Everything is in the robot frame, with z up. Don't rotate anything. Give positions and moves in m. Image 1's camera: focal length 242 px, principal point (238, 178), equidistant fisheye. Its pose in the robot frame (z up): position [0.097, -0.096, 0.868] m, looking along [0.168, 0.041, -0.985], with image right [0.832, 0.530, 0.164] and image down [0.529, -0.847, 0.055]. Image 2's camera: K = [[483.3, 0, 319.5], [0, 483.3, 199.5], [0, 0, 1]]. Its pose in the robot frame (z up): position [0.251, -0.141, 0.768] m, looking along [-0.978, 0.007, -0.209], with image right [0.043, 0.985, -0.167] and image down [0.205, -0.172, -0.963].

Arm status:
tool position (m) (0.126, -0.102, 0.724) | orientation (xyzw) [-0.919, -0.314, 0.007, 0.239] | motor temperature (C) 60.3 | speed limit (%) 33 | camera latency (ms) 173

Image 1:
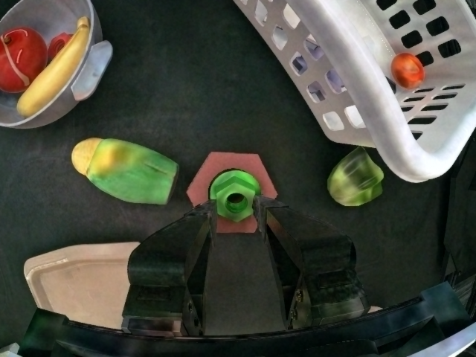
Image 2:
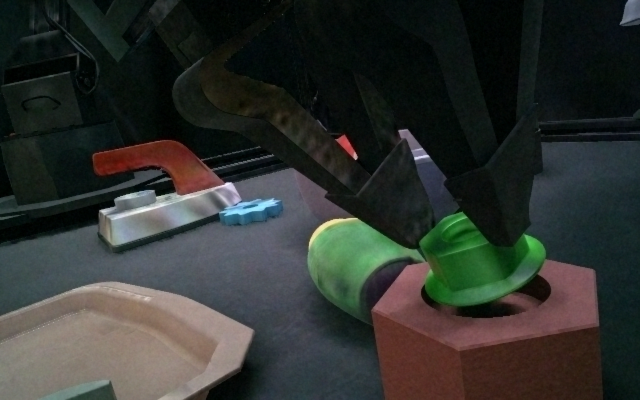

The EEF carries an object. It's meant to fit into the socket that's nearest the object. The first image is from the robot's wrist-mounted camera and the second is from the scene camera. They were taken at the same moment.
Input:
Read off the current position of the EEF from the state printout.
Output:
(0.126, -0.102, 0.724)

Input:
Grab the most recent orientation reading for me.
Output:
[-0.919, -0.314, 0.007, 0.239]

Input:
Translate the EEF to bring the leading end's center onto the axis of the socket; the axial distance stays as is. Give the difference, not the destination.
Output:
(0.000, 0.000, 0.000)
